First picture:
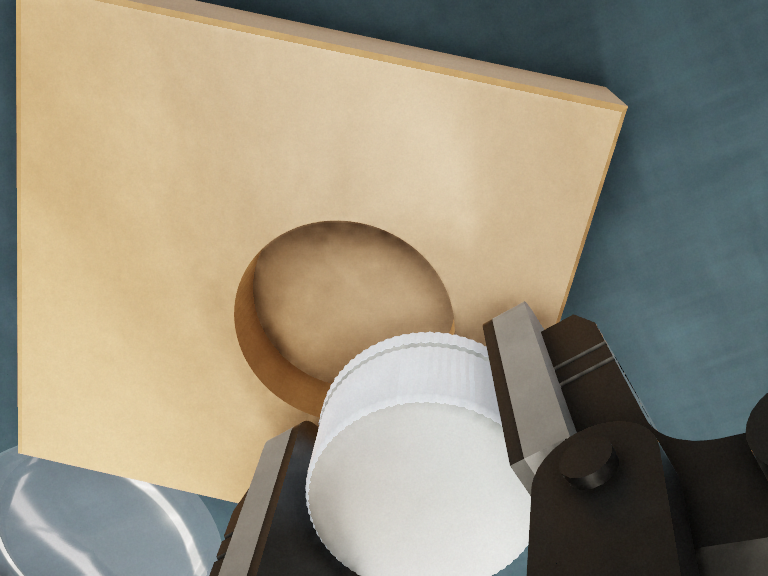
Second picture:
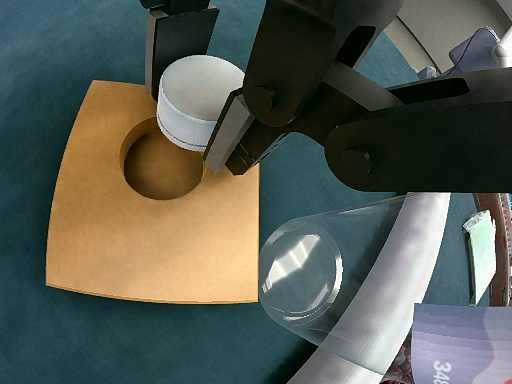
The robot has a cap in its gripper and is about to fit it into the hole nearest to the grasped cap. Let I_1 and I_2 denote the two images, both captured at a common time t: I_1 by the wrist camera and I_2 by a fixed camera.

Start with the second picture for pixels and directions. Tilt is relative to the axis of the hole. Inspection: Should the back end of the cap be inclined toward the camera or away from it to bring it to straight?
The back end should be inclined 4° toward the camera.
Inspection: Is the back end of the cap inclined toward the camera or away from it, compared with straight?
The back end is inclined 4° away from the camera.
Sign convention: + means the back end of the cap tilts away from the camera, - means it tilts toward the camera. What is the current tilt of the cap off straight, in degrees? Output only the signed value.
+4
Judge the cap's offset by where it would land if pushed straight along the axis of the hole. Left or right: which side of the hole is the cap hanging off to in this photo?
right
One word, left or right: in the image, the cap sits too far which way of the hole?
right
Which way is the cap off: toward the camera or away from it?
Away from the camera, 16 mm.
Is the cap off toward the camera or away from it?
away
